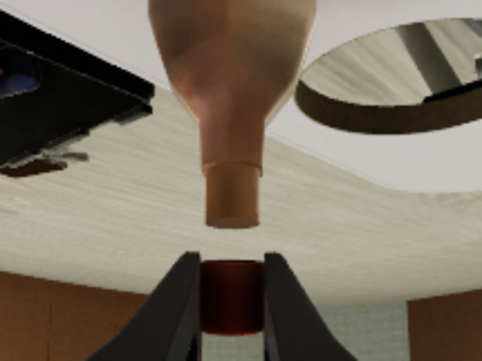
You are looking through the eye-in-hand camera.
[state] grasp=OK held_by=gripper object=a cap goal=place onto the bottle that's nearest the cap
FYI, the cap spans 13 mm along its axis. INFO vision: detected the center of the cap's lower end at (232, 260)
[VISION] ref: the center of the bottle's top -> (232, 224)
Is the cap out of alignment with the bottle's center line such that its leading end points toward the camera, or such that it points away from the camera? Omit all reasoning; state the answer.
toward
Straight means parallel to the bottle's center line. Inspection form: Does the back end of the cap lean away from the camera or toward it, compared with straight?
The back end leans 12° away from the camera.
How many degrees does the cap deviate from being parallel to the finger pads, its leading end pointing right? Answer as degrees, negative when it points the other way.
0
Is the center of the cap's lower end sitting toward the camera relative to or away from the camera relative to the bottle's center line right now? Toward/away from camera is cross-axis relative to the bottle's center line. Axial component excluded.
away
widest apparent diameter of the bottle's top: 55 px
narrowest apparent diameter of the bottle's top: 12 px
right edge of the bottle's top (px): (260, 223)
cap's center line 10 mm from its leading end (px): (232, 314)
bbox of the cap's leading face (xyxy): [197, 259, 266, 262]
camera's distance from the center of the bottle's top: 10.3 cm
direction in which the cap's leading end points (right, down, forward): [0.00, -0.95, 0.31]
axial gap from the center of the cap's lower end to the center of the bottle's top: 4.9 mm
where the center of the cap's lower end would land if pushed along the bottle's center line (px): (232, 235)
